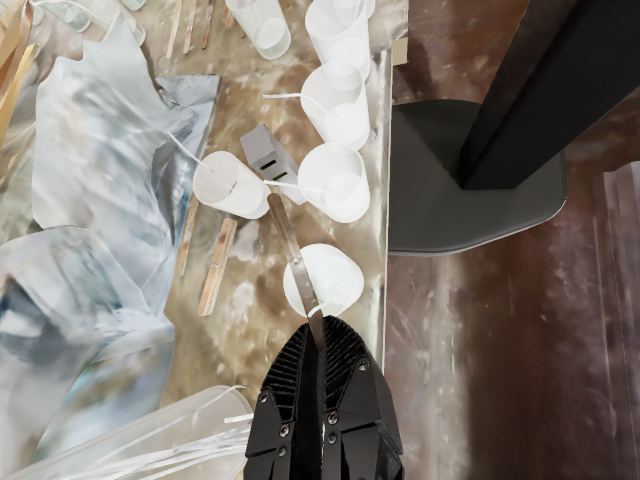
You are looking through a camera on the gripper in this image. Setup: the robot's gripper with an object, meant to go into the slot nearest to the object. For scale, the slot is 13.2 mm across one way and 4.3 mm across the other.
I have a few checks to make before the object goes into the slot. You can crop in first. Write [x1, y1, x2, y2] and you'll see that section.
[200, 150, 320, 270]
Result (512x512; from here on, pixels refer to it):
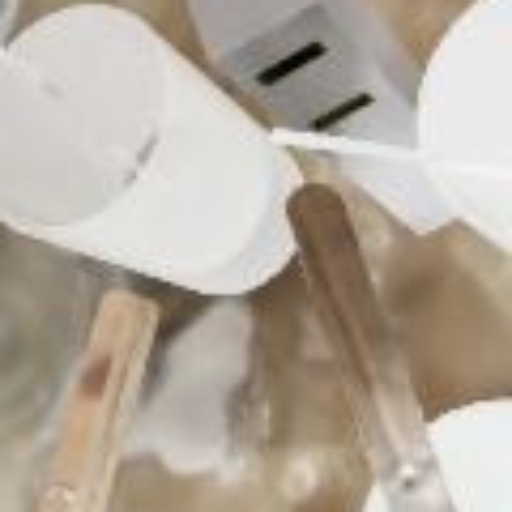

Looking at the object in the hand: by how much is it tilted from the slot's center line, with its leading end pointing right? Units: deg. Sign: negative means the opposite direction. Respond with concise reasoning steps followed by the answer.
Leading end at [306, 185]
50 mm back along its center line: [391, 427]
If it were straight, that would be at [396, 426]
The difference has a component of 5.2 px left
At about 5.81 px/mm, that's 5.2 / 5.81 = 0.9 mm
Its tail end leans asin(0.9 / 50) = 1° that way, so its leading end points right
Answer: +1

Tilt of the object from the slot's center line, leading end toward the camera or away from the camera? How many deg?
away, 1°

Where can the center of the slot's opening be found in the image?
[291, 64]

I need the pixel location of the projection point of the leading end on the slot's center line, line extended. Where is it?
[330, 165]

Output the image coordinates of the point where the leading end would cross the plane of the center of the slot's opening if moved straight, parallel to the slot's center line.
[268, 85]
